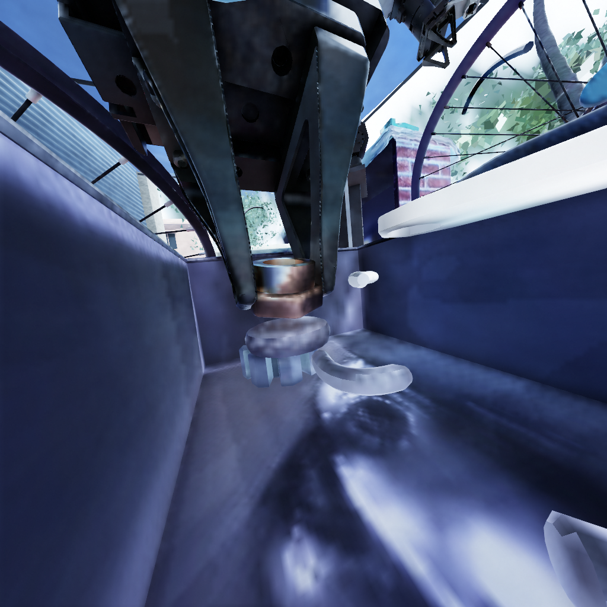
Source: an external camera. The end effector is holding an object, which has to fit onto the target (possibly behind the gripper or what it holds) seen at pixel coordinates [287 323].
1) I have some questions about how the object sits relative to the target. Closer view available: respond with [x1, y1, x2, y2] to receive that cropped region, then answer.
[210, 230, 360, 380]
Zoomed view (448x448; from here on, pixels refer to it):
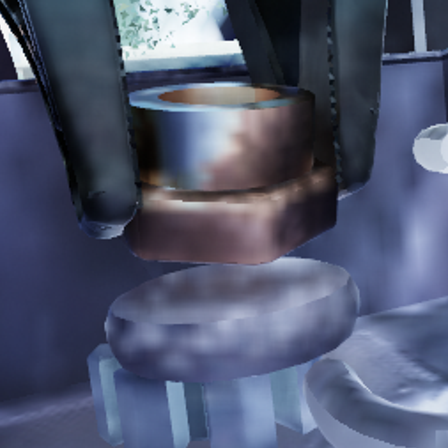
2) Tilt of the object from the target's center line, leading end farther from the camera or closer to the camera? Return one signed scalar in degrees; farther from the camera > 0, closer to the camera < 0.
+14.5
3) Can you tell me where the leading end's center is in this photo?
(224, 224)
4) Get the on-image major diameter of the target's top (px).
240
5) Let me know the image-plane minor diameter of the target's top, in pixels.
53
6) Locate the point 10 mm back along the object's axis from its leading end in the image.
(221, 146)
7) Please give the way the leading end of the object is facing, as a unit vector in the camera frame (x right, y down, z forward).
[0.00, 0.93, 0.36]
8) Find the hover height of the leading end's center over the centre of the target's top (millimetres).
7.1
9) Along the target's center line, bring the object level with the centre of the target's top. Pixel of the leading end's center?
(231, 279)
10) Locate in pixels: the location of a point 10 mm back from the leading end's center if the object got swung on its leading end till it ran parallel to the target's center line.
(215, 144)
